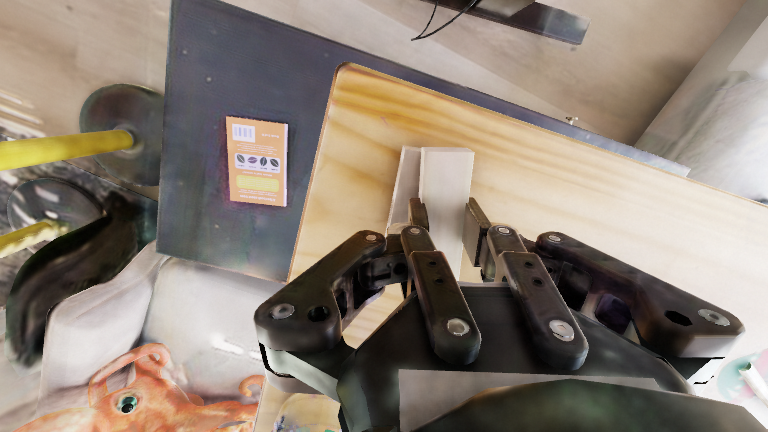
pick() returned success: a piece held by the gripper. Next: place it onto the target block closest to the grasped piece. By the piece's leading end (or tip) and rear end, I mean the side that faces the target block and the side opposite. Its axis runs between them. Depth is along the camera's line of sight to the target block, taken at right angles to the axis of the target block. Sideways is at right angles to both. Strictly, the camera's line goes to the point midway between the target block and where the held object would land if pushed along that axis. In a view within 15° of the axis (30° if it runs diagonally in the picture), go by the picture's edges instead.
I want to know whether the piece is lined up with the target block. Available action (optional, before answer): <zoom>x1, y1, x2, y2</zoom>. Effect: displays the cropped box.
<zoom>320, 70, 540, 290</zoom>
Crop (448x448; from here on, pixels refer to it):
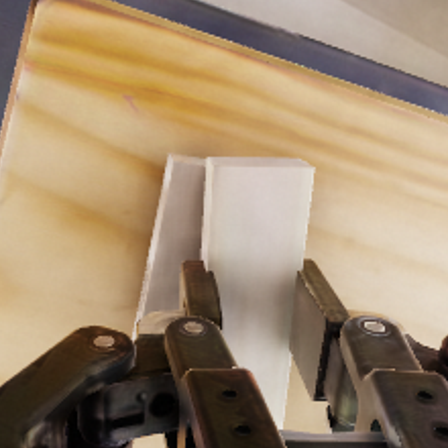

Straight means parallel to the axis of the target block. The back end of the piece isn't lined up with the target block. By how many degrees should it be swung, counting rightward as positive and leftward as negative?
+1.9°

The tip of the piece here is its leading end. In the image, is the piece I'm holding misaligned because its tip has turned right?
Yes

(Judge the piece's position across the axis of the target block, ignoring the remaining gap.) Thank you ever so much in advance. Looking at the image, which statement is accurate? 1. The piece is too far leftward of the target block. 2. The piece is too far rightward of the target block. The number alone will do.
2

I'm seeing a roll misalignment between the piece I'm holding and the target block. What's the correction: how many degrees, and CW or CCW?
9.3° CW

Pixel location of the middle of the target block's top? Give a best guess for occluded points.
(189, 298)

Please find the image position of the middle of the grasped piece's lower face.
(241, 290)

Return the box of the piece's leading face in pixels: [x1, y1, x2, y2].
[191, 156, 300, 406]

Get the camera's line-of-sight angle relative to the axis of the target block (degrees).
22.3°

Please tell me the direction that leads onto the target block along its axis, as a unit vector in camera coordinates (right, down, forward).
[-0.02, -0.36, 0.93]

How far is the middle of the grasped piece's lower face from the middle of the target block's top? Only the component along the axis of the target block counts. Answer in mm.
1.2 mm

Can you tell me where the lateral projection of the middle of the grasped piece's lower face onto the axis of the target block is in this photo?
(189, 300)

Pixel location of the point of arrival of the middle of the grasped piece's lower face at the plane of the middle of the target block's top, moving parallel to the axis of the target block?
(241, 289)
